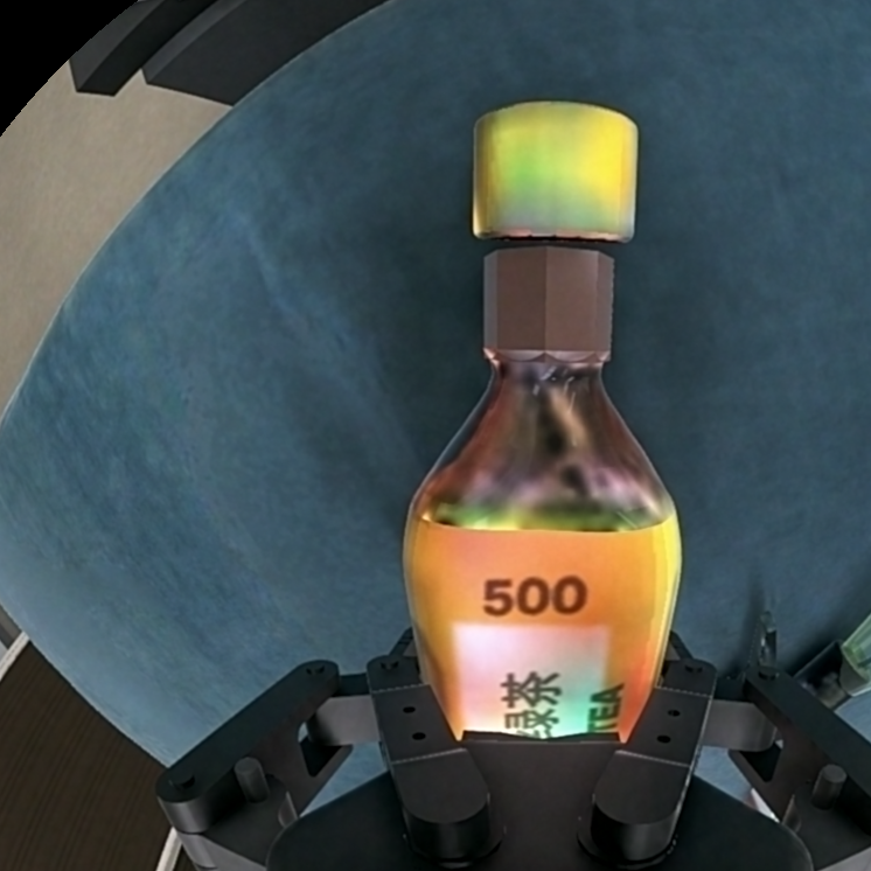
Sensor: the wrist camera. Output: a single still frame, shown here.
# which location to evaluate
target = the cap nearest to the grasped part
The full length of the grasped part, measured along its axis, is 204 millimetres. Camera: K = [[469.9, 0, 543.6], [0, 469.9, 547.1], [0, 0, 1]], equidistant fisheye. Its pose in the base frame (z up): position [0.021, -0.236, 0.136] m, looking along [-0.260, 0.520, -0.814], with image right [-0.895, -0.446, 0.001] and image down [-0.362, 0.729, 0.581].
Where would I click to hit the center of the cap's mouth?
(553, 238)
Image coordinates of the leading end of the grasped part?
(548, 256)
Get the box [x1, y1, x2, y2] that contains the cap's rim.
[483, 235, 623, 242]
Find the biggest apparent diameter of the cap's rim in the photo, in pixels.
139 px
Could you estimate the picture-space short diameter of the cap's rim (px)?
6 px
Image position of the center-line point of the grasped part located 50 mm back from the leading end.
(544, 472)
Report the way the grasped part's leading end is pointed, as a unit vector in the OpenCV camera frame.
[0.02, -0.89, -0.46]
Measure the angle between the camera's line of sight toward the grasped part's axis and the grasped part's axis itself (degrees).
82 degrees
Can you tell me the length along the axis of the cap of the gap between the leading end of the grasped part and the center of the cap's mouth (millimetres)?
4.0 mm
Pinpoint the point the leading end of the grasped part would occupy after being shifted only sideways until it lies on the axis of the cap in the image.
(552, 256)
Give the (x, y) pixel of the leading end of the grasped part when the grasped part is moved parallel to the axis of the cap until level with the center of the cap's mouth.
(549, 238)
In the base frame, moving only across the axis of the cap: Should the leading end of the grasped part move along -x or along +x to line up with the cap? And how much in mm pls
-x, 0.8 mm
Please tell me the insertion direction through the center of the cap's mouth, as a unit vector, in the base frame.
[0.43, -0.90, 0.00]
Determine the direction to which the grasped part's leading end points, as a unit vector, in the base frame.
[0.43, -0.89, -0.15]
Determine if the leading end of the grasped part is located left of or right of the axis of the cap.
left
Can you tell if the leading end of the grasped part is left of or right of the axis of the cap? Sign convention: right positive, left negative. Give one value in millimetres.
-0.9
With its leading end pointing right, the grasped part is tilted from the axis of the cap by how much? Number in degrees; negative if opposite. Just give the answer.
0
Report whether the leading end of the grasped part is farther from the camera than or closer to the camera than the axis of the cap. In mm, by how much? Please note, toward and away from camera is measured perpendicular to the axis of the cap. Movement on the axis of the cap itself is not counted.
Unclear from this view: somewhere between 16.0 mm closer and 13.0 mm farther. A closer look or another angle would help.
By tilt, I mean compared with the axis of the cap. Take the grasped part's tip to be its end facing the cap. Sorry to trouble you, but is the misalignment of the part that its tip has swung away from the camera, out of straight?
Yes
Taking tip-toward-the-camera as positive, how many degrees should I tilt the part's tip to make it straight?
8 degrees
